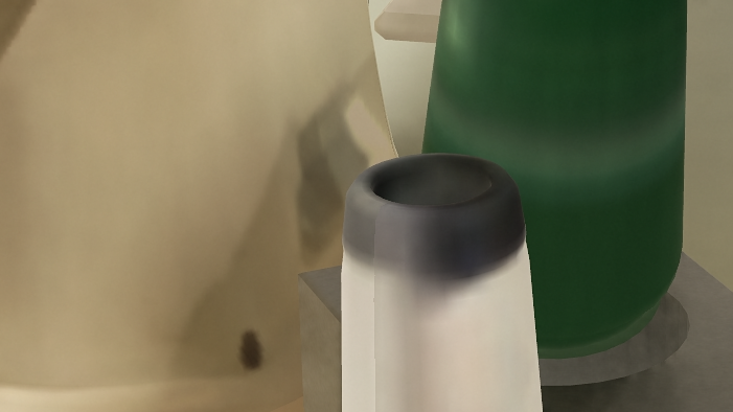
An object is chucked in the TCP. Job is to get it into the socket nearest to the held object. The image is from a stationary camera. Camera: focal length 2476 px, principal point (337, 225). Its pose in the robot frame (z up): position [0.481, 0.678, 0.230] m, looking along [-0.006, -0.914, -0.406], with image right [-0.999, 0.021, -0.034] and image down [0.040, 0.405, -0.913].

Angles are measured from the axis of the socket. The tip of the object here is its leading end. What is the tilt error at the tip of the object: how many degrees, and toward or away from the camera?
14.5° away from the camera

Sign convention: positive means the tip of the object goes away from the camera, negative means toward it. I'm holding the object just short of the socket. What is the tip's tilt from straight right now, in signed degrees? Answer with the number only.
14.5

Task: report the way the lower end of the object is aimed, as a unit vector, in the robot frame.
[0.03, -0.25, -0.97]

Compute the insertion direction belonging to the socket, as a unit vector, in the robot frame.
[0.00, 0.00, -1.00]

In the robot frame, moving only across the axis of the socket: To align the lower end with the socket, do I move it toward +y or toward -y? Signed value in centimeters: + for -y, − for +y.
-0.54

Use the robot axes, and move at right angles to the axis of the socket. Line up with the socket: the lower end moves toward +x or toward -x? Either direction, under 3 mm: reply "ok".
ok

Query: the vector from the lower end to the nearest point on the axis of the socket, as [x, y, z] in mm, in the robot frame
[-1.0, 5.4, 0.0]

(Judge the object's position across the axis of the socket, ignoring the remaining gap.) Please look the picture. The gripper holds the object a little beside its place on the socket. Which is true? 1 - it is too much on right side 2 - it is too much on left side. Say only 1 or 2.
2

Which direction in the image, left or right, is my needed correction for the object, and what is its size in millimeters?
Right, 1.5 mm

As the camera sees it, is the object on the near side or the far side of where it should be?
the far side

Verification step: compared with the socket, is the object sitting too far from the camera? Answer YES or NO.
YES
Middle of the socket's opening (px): (550, 321)
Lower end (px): (543, 280)
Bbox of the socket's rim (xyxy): [412, 263, 688, 385]
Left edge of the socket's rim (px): (412, 321)
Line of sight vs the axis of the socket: 63.8°
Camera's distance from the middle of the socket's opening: 50.9 cm
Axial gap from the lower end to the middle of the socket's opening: 0.69 cm
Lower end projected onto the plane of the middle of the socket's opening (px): (543, 310)
